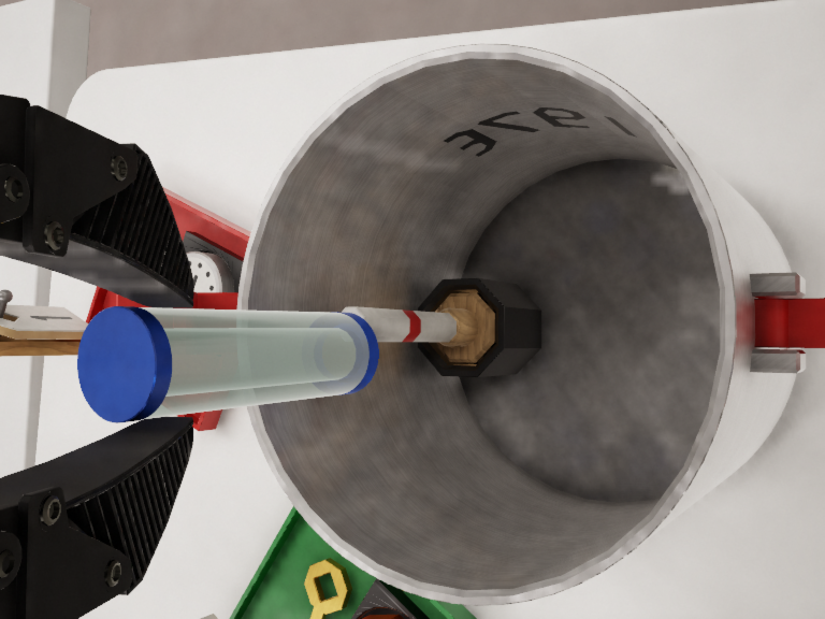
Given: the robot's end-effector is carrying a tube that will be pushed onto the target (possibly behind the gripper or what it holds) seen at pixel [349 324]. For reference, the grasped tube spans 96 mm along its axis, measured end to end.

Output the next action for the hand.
Move the tube 9.9 mm up in the image. Then guide it straight on.
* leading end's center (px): (344, 353)
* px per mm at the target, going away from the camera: 2.4
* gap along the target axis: 1.2 mm
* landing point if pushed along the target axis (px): (347, 353)
